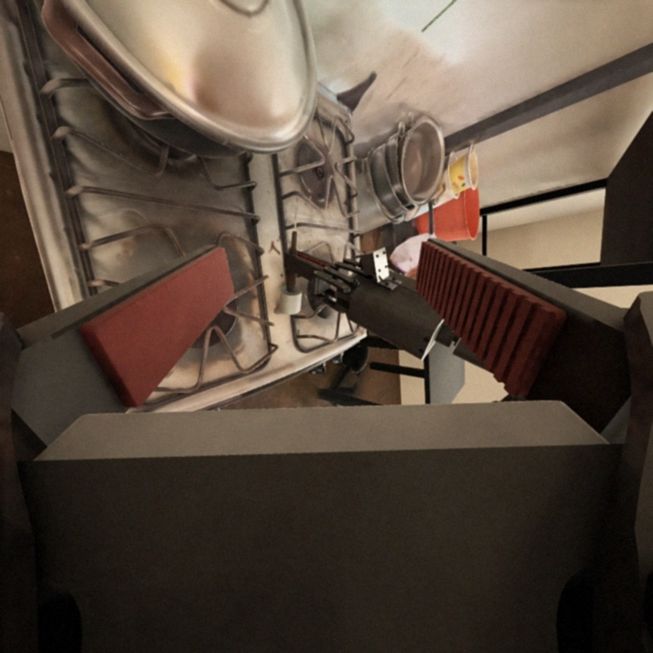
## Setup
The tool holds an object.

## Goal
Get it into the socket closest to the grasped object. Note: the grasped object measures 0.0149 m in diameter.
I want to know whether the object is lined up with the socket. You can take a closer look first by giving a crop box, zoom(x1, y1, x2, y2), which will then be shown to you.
zoom(260, 230, 360, 330)
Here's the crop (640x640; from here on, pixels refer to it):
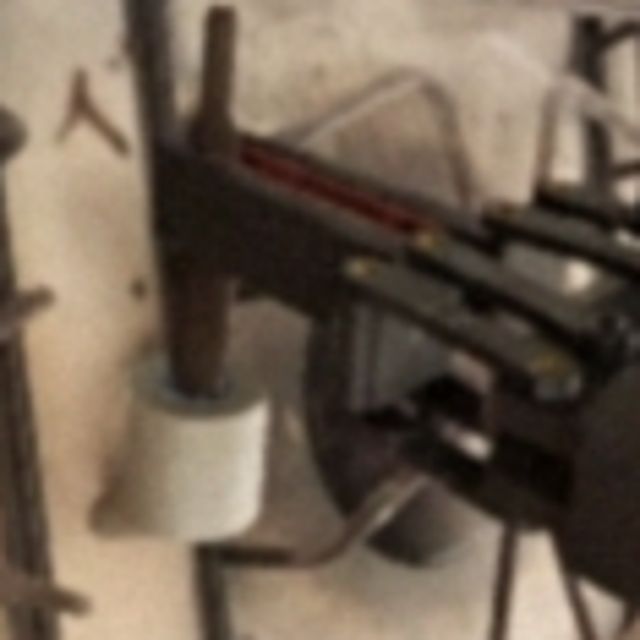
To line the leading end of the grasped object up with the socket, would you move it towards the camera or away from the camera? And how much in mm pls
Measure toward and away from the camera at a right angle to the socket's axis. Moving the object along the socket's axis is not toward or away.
Hard to tell from this view: somewhere between 3.0 mm towards and 9.0 mm away. I'd look again from closer, or from another side.
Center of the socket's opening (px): (197, 384)
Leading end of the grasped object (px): (196, 388)
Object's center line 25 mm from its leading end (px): (202, 298)
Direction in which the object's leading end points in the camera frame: [-0.15, 0.78, 0.61]
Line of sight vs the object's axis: 59 degrees
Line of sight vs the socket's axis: 60 degrees
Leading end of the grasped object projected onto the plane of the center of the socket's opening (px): (196, 389)
